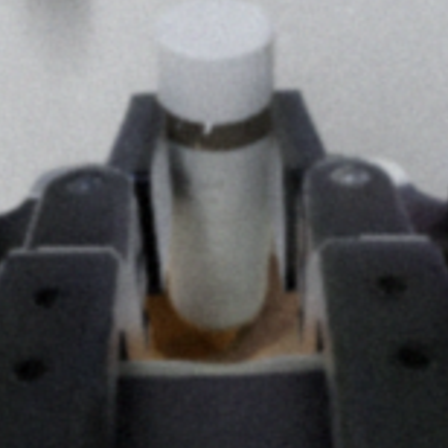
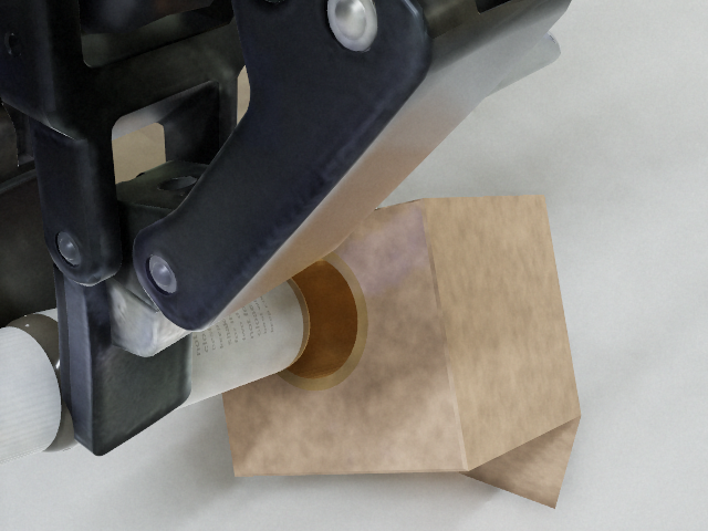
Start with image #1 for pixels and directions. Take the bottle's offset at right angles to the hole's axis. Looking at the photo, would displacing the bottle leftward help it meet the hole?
Yes
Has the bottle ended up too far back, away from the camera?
Yes
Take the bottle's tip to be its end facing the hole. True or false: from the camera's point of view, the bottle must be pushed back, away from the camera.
False
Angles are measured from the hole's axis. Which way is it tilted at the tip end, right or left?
right
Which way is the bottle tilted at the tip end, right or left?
Right
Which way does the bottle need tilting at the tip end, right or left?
Left
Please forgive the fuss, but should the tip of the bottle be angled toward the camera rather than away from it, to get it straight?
No
